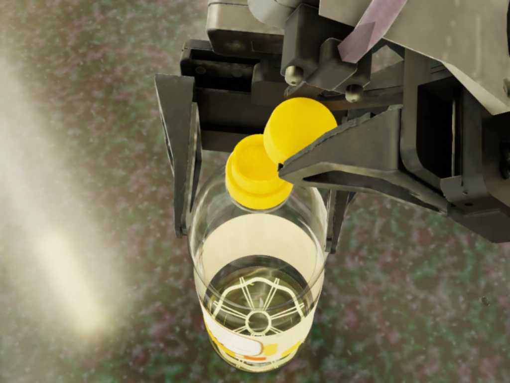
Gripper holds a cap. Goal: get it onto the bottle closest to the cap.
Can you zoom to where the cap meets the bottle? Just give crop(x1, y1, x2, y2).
crop(220, 0, 470, 250)
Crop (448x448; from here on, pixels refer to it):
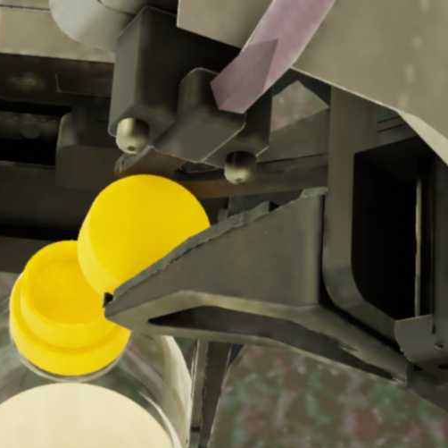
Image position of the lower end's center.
(138, 252)
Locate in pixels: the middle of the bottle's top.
(71, 283)
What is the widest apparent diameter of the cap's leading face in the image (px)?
126
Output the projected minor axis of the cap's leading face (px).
113
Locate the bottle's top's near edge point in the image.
(68, 329)
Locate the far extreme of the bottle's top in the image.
(73, 238)
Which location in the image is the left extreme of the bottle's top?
(20, 281)
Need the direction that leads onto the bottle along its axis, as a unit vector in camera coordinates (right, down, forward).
[0.01, 0.43, 0.90]
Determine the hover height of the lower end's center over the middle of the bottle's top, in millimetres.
21.1
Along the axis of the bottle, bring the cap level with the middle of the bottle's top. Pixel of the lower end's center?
(135, 294)
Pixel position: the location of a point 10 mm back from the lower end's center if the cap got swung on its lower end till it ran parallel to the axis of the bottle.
(140, 230)
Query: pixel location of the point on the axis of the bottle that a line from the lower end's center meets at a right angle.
(71, 240)
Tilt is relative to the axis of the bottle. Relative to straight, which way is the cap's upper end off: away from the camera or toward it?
Its upper end is off toward the camera.
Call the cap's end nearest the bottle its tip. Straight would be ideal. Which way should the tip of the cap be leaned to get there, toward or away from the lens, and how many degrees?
Toward the lens, 6°
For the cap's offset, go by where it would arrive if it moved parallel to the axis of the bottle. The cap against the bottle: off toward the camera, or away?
toward the camera
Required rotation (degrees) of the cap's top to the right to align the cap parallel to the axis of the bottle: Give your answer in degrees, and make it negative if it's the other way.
-10
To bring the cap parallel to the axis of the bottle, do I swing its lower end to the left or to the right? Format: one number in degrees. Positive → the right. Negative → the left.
10
